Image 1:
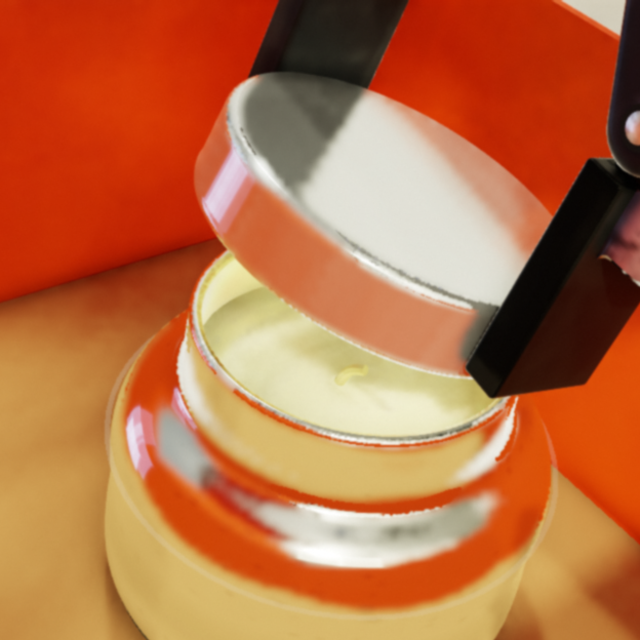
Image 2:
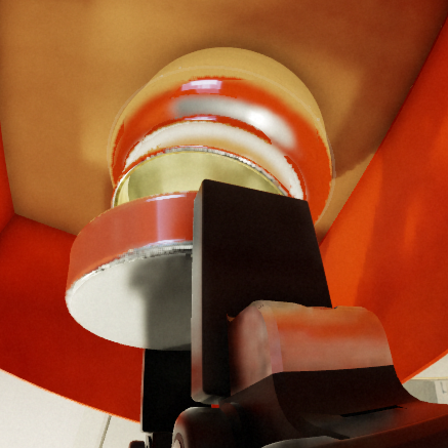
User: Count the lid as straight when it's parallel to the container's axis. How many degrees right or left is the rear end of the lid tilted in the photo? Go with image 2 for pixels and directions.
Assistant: 16.6° right.
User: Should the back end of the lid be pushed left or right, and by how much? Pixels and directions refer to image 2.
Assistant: Left, 16.6°
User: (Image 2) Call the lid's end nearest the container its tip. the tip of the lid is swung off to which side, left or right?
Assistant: left
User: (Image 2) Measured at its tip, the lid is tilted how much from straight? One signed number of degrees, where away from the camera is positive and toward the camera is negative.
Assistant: -7.5°
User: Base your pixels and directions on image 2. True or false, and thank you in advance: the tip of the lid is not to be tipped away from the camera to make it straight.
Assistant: False
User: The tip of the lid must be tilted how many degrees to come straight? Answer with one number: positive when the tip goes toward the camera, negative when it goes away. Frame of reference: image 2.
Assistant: -7.5°
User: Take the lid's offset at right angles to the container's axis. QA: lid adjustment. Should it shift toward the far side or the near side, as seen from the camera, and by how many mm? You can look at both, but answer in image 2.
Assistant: Far side, 0.7 mm
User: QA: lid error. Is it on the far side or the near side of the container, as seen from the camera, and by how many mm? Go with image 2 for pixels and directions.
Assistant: Near side, 0.7 mm
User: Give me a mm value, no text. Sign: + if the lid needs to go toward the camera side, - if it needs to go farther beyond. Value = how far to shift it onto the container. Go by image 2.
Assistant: -0.7
